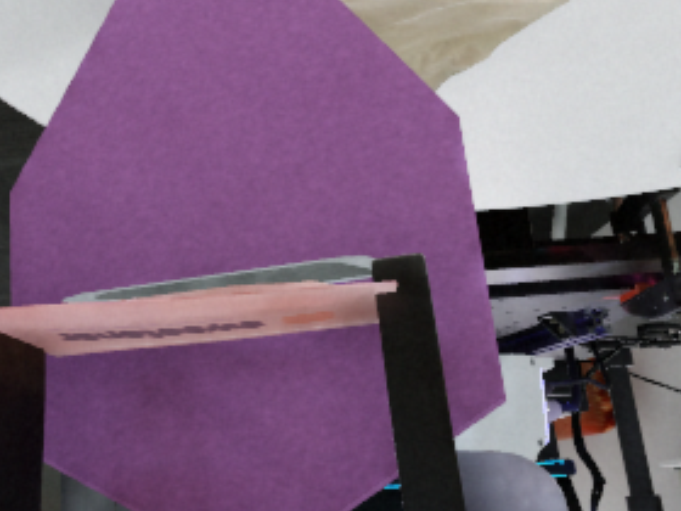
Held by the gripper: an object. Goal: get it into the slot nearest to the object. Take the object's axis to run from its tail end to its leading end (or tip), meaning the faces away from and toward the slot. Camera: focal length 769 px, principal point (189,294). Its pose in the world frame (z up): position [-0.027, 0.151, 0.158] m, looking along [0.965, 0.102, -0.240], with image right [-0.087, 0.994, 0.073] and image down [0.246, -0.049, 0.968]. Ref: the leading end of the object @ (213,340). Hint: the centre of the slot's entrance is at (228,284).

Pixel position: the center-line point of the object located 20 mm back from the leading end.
(182,318)

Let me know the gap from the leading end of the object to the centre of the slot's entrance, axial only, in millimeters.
32.0 mm

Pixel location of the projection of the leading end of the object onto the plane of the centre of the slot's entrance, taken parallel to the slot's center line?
(247,364)

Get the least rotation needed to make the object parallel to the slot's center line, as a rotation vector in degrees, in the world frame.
[0, 1, 0]

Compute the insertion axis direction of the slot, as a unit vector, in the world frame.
[0.94, 0.34, 0.00]

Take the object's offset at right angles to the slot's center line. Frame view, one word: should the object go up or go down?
up

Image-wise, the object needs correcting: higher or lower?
Higher

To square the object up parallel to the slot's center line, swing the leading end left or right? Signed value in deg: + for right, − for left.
0
